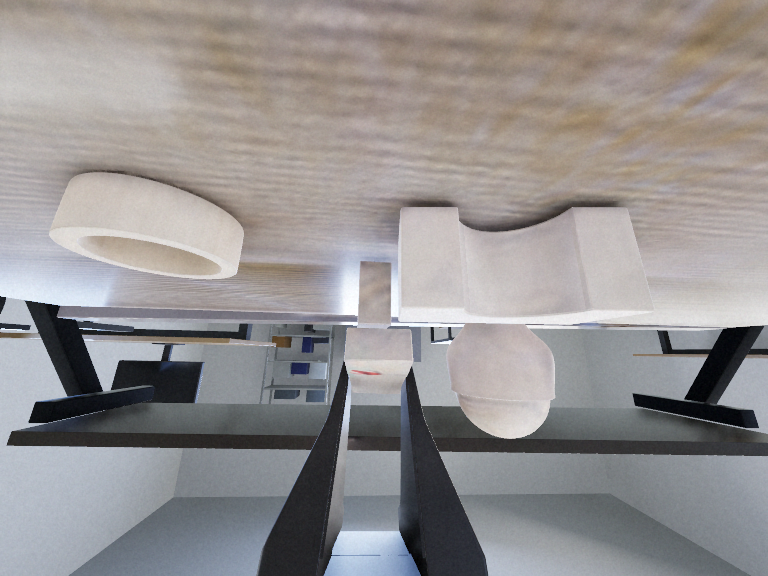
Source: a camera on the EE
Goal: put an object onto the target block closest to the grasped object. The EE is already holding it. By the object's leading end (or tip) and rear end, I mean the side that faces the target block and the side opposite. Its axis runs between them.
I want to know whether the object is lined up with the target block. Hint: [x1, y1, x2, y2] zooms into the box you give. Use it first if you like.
[330, 310, 440, 420]
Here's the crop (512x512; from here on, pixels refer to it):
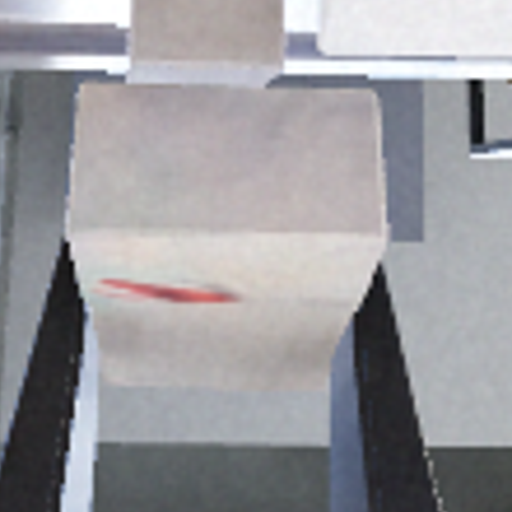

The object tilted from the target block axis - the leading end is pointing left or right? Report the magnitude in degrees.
1 deg right

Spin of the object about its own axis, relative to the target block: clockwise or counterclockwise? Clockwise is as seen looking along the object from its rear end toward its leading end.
Counterclockwise

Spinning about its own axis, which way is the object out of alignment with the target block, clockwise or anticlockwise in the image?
It's out anticlockwise.

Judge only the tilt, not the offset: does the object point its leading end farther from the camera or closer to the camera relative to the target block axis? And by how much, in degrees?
20 deg farther

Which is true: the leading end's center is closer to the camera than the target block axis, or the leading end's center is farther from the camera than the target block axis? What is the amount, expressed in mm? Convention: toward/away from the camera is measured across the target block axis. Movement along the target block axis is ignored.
Can't tell exactly from this view: probably between 5.0 mm closer and 22.0 mm farther. I'd look again from closer, or from another side.

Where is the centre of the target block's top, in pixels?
[190, 94]

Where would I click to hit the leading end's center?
[219, 195]

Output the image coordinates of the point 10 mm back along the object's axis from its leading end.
[216, 282]

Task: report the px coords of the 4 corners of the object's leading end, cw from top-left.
[72, 74], [379, 87], [320, 277], [109, 269]

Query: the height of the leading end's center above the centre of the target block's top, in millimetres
11.4

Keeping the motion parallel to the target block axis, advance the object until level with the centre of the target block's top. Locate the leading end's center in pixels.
[222, 95]
